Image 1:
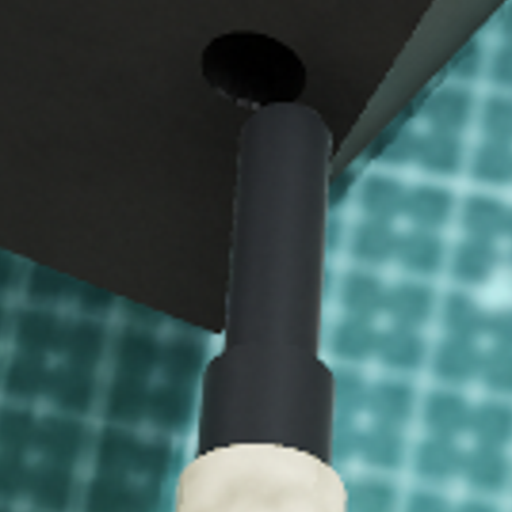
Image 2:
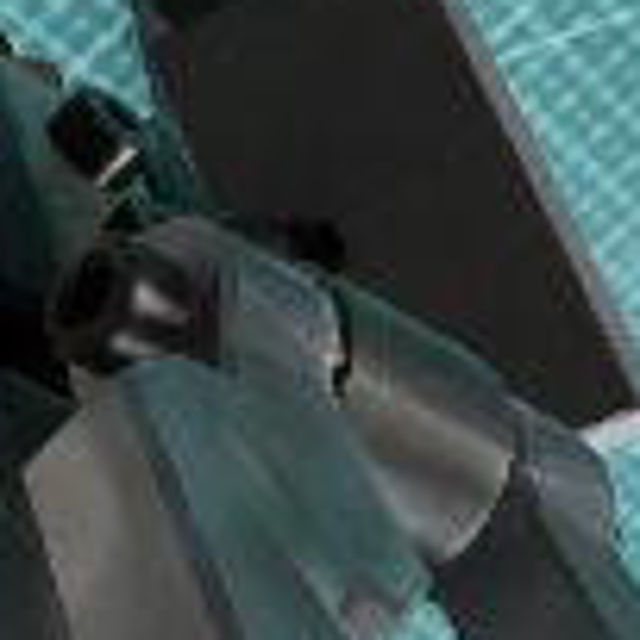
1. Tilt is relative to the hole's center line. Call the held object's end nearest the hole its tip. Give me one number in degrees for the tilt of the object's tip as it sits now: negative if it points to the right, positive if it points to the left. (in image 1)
+8°

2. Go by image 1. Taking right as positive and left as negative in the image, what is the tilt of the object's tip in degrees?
-8°

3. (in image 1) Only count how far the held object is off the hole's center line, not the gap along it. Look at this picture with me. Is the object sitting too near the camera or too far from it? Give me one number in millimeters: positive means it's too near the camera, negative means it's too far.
-2.1 mm

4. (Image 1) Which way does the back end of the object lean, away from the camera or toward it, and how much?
Toward the camera, 2 degrees.

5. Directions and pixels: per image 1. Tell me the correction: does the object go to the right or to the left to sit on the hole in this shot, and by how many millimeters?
To the left, 3.3 millimeters
